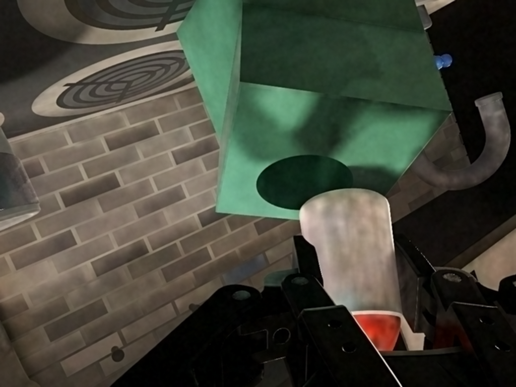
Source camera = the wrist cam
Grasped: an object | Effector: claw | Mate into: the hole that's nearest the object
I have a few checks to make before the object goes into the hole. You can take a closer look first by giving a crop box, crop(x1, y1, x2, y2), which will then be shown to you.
crop(130, 50, 450, 370)
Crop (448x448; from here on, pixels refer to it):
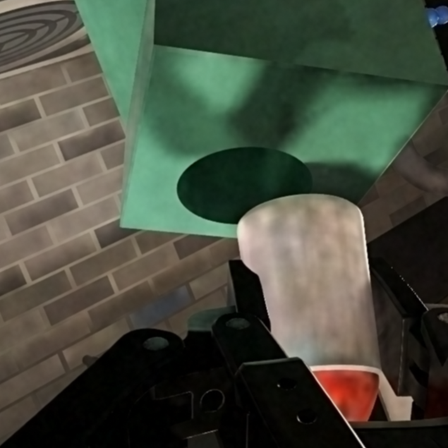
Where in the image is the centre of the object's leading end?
(297, 218)
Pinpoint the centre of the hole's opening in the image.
(244, 189)
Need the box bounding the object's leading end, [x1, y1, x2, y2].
[237, 191, 360, 242]
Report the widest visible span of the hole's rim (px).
136 px
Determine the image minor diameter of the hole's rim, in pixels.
77 px
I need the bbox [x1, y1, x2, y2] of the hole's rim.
[177, 147, 312, 224]
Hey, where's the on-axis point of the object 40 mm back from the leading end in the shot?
(315, 357)
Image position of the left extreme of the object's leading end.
(237, 224)
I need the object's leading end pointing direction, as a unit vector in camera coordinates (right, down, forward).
[-0.03, -0.89, 0.45]
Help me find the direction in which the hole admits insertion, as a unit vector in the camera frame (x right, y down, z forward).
[0.00, -0.83, 0.55]
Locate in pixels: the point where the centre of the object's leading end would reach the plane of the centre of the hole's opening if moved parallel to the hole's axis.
(295, 201)
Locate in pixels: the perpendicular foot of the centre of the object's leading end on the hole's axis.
(245, 206)
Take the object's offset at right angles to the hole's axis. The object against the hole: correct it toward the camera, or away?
toward the camera
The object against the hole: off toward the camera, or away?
away
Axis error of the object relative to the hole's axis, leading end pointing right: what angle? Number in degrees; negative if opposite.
0
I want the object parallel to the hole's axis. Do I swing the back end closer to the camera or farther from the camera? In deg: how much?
closer, 7°
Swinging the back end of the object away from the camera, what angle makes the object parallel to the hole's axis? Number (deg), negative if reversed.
-7
